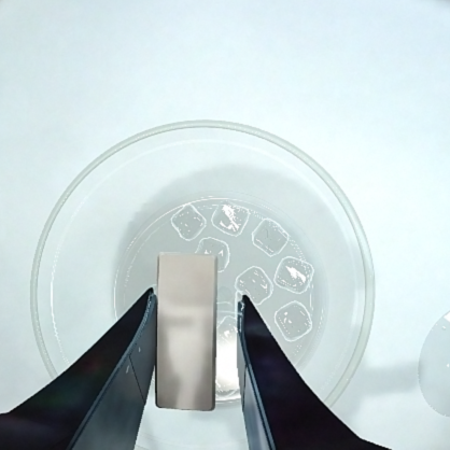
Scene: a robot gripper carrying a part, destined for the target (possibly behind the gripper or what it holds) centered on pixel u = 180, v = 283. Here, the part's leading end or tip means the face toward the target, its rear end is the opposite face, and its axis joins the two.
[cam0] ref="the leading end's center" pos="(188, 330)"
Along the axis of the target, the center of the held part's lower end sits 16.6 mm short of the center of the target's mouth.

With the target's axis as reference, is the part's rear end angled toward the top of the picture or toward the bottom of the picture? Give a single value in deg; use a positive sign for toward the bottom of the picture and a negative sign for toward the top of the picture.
7
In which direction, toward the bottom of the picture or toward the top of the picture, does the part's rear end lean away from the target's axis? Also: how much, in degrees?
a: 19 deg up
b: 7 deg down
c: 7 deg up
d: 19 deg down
b
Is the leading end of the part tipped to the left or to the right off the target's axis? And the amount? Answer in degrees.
left, 8 deg
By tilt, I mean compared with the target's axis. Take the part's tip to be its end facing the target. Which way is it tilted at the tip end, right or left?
left
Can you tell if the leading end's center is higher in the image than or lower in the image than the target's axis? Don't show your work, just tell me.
lower
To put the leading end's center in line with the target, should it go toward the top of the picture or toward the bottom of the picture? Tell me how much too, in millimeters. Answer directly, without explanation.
up, 18.1 mm
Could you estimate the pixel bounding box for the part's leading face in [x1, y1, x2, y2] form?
[160, 254, 218, 402]
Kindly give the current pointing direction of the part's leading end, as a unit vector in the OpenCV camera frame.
[-0.02, 0.27, 0.96]
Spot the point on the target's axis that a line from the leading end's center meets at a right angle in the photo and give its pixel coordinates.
(168, 277)
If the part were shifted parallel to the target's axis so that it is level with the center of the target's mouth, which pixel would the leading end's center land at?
(198, 329)
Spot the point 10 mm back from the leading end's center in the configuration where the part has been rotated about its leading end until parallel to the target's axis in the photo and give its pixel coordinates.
(180, 330)
